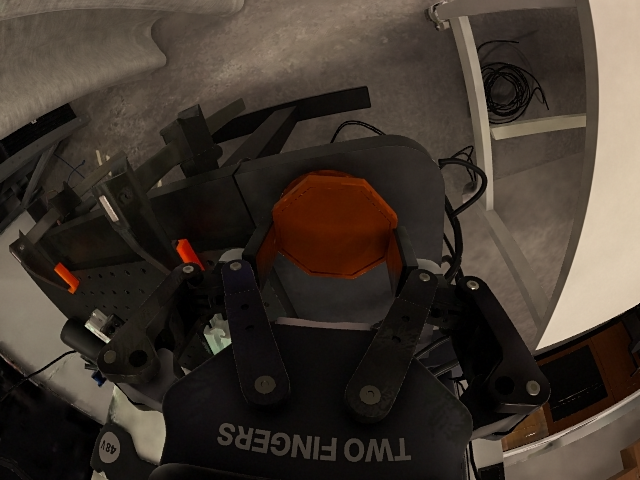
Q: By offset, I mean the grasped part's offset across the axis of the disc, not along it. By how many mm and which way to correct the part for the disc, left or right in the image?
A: 4.0 mm left
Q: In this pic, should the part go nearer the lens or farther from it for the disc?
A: Farther
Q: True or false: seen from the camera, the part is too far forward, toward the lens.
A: True
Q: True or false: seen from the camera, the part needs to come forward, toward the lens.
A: False
